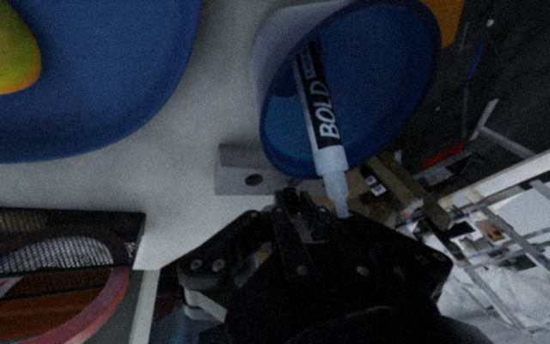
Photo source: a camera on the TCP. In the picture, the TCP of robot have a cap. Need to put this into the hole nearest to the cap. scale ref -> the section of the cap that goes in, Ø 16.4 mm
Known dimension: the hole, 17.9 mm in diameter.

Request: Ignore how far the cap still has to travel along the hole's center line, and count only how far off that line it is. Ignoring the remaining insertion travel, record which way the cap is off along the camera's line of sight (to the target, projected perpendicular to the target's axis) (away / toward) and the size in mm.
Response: Toward, 6.0 mm
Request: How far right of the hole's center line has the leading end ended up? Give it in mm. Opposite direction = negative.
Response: -9.7
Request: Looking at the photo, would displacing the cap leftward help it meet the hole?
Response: No
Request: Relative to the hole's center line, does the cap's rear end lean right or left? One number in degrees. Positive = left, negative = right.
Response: 13.4
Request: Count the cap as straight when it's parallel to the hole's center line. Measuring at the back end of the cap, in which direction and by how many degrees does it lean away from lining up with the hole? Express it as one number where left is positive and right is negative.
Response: +13.4°
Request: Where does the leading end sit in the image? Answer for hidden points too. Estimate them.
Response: [289, 190]
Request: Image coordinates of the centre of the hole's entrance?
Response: [295, 181]
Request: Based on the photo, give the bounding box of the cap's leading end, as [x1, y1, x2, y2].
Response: [281, 186, 296, 194]
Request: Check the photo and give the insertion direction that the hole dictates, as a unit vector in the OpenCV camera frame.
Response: [-0.25, -0.73, 0.64]
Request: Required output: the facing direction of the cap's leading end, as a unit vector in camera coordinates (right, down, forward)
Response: [-0.04, -0.81, 0.59]
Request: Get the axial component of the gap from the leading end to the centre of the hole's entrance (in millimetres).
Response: 11.2 mm
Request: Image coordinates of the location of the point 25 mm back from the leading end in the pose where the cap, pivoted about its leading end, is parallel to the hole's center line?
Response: [297, 211]
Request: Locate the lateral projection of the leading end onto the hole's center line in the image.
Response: [298, 189]
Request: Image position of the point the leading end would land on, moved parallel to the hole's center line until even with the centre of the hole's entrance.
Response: [285, 182]
